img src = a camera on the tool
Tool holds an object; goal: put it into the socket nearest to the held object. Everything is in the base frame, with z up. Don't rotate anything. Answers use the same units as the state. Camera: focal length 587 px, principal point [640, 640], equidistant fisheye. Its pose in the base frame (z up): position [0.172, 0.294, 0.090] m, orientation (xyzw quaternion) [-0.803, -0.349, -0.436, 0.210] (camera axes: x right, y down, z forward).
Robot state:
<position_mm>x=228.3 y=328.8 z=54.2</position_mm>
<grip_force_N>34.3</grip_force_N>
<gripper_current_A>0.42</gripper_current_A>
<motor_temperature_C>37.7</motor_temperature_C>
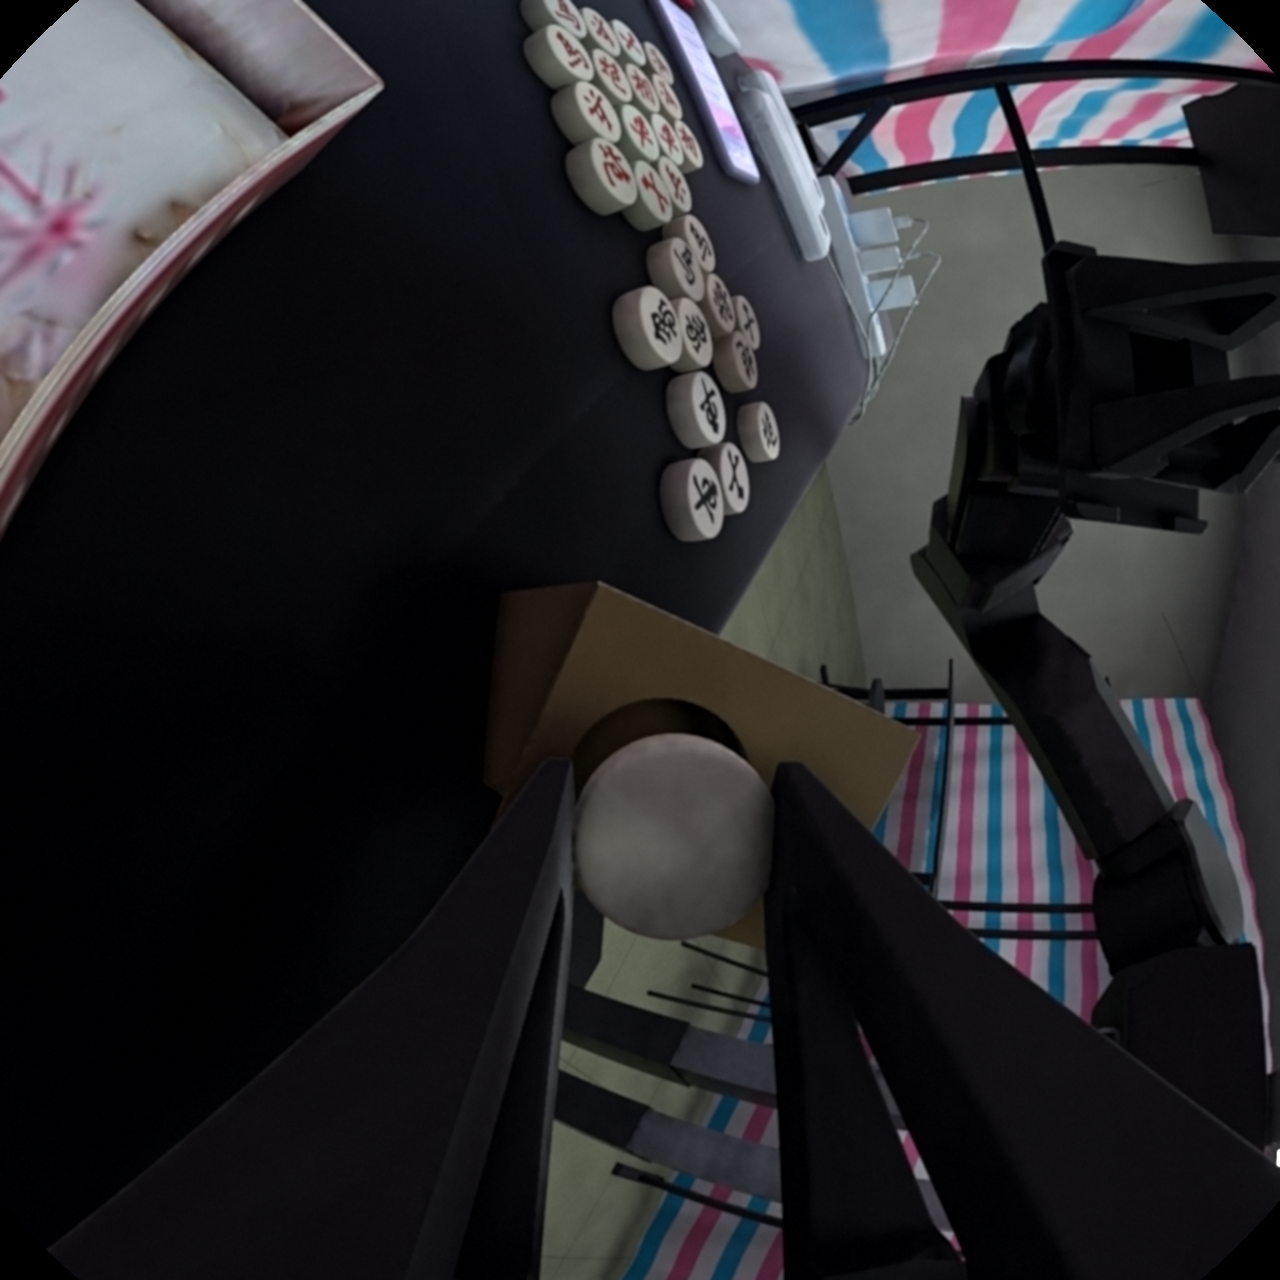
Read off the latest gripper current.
0.42 A
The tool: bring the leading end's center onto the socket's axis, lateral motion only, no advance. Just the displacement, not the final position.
x=-3.6 y=1.7 z=-0.8
